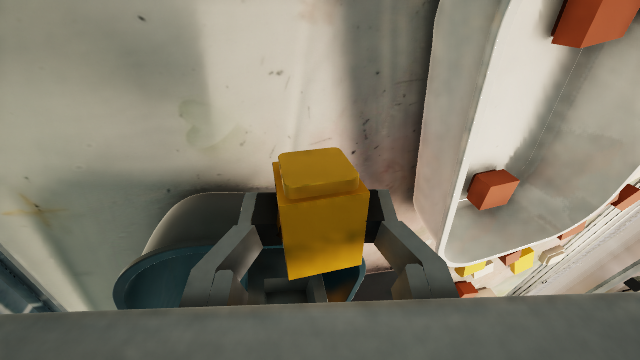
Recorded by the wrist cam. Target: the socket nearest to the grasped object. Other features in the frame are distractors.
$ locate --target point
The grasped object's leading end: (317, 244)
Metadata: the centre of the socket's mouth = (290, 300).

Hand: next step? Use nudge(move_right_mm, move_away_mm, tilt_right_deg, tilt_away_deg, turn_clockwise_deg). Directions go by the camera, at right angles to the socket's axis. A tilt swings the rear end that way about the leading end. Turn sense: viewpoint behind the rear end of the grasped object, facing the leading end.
nudge(-4.0, 5.4, 15, 1, 1)
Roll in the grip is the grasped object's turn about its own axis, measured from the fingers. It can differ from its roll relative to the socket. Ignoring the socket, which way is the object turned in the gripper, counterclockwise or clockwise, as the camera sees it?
It's turned counterclockwise in the gripper.
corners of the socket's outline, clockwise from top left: (264, 278), (310, 276), (320, 325), (265, 331)
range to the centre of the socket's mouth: 17.3 cm
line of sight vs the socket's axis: 29 degrees
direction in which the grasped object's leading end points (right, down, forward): [0.01, 0.85, 0.53]
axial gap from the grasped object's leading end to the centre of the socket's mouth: 64.3 mm
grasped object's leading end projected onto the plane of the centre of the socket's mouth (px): (293, 311)
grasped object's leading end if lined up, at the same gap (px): (312, 233)
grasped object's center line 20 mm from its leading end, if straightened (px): (328, 214)
